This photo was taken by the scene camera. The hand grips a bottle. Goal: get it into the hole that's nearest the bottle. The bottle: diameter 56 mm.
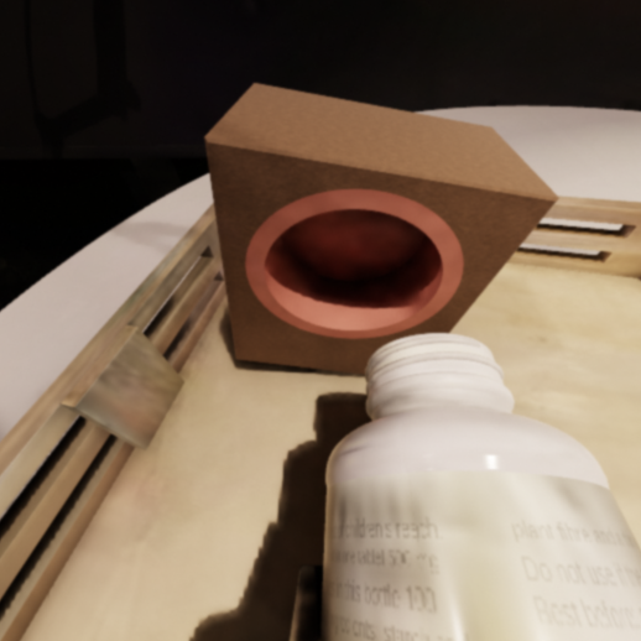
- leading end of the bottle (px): [427, 364]
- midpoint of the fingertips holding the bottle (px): [458, 594]
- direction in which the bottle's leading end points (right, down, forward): [0.04, -0.69, 0.72]
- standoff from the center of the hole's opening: 22.1 mm
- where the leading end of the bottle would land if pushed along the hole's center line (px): [415, 303]
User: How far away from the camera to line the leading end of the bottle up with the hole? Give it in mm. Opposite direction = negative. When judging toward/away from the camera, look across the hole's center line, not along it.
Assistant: -13.9
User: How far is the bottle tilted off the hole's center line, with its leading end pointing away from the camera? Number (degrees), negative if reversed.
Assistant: 0
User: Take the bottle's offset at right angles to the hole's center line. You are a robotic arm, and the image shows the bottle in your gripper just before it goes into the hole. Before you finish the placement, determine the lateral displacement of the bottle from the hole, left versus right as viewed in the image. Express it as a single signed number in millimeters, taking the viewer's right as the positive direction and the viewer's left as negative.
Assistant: +20.1 mm
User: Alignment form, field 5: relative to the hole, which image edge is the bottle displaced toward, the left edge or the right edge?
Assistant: Right edge
